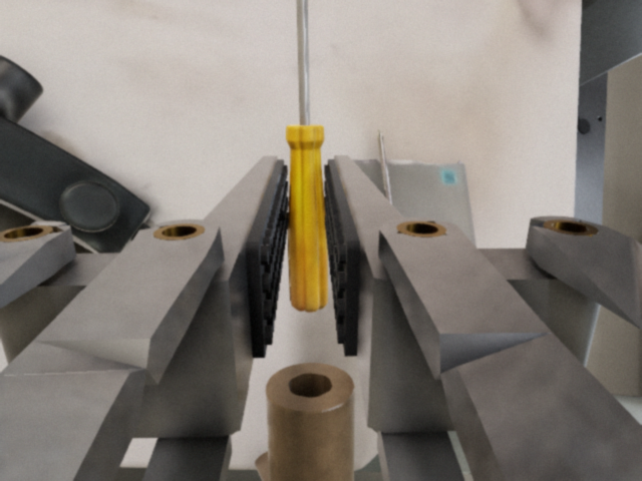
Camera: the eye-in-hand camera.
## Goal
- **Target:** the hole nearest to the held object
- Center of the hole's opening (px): (310, 384)
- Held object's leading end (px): (309, 306)
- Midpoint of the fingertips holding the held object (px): (306, 193)
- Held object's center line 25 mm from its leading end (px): (307, 234)
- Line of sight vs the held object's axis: 63°
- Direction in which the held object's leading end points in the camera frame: [0.01, 0.95, 0.32]
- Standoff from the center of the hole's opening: 29 mm
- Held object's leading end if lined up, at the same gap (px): (308, 306)
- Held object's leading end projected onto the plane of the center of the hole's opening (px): (310, 384)
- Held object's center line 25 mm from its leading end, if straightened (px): (307, 232)

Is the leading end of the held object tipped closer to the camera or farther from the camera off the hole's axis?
Farther

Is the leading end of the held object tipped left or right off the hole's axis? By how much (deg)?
0°

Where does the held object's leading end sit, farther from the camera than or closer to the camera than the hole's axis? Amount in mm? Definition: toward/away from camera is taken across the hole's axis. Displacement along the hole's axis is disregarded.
0 mm
